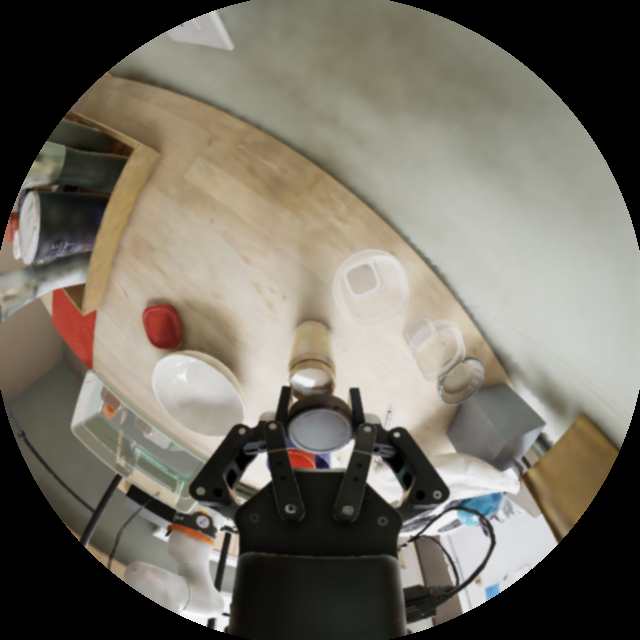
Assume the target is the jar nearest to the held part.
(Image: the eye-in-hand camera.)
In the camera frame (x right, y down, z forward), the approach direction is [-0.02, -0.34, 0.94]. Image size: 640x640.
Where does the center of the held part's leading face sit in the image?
(320, 419)

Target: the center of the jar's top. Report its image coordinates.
(311, 387)

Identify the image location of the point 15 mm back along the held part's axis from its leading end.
(320, 432)

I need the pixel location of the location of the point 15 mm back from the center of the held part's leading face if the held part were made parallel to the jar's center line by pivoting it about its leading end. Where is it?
(320, 434)

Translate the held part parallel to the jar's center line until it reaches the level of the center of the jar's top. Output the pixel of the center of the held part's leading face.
(319, 390)

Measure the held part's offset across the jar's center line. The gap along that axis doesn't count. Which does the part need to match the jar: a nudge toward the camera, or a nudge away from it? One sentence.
It needs a nudge toward the camera.

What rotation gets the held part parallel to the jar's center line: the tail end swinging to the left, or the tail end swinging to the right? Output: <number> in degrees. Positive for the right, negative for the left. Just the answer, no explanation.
-1

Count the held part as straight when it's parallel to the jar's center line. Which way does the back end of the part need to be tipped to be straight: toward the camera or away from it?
The back end needs to be tipped away from the camera.

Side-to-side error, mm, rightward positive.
7 mm
